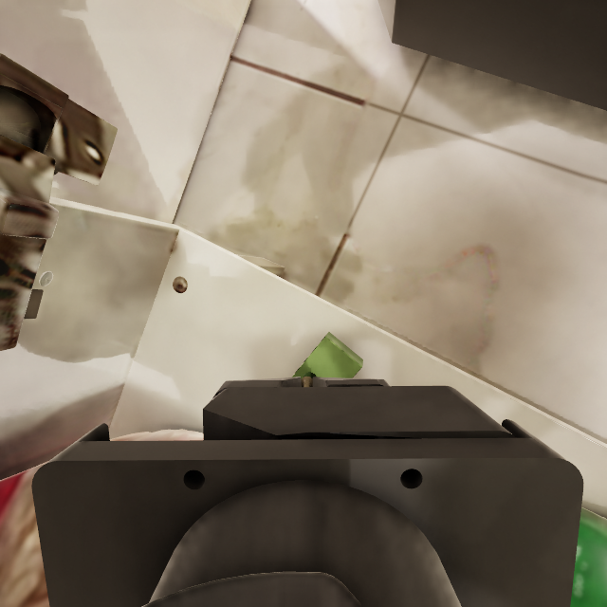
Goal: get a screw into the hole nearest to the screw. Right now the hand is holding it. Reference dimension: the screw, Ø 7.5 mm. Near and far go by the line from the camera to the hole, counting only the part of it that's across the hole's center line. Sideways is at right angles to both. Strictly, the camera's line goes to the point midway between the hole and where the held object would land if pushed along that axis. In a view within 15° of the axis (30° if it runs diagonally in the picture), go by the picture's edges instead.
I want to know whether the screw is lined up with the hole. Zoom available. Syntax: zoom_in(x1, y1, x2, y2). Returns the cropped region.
zoom_in(260, 340, 360, 440)
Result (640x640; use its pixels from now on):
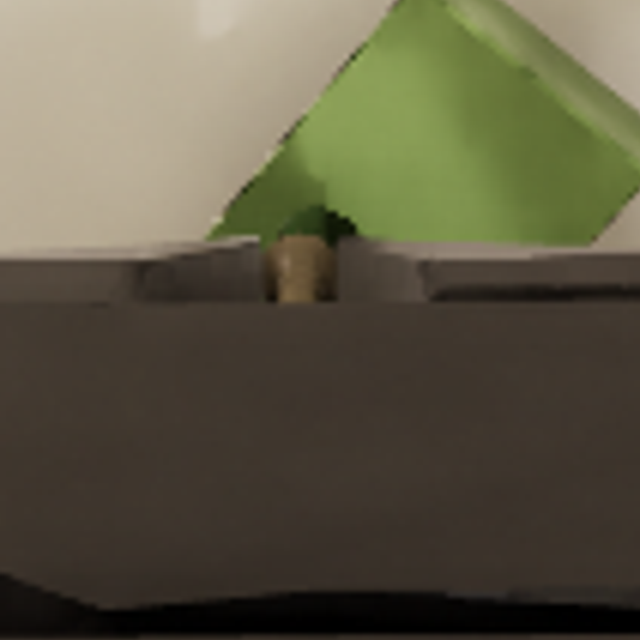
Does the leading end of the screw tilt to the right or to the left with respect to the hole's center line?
Left
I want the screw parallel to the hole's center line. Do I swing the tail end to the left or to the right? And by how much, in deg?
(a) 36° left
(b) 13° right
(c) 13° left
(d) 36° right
c
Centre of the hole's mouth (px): x=319, y=251
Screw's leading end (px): x=299, y=272
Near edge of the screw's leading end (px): x=319, y=237
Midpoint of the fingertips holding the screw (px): x=300, y=313
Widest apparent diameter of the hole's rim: 92 px
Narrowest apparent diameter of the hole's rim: 84 px
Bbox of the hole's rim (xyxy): [275, 207, 364, 295]
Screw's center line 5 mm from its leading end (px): x=300, y=298
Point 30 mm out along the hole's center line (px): x=236, y=393
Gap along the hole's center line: 6.0 mm
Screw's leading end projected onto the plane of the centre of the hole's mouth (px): x=314, y=248
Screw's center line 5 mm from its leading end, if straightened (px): x=287, y=293
